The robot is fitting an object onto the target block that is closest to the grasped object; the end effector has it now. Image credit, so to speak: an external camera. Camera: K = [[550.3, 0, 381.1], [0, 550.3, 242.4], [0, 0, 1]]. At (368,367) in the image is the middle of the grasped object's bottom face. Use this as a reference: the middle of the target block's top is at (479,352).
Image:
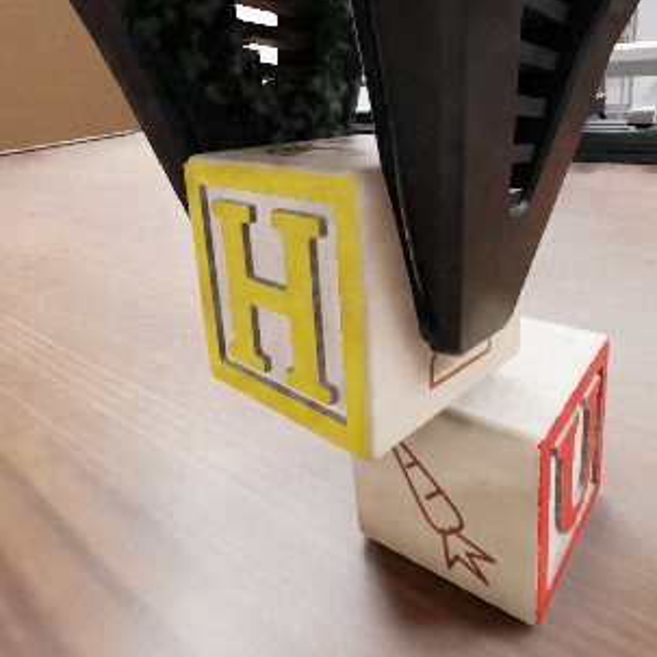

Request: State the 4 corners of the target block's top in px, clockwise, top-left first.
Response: (338,374), (441,296), (612,332), (542,445)
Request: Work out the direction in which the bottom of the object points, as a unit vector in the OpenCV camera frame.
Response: [0.04, 0.96, 0.26]
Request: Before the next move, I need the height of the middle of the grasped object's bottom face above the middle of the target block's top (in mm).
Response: 3.5
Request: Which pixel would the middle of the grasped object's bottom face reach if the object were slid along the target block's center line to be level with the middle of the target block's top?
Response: (370,389)
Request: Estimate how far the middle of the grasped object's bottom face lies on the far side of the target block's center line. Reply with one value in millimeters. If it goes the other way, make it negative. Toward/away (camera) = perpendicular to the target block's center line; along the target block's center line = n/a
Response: -8.5
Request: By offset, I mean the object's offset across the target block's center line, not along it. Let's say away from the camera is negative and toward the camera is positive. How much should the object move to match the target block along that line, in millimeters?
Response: -8.5 mm
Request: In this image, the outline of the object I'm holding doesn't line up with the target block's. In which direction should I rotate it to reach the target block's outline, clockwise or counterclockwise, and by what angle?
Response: Counterclockwise, 5.7°.
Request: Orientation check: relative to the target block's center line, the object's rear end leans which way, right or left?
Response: right
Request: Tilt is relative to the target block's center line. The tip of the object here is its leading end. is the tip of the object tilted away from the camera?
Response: no
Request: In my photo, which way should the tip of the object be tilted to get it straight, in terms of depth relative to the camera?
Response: Away from the camera
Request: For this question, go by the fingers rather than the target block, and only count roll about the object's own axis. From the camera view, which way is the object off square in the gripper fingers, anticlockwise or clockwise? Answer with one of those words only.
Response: clockwise
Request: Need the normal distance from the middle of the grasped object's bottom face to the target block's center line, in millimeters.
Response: 18.0
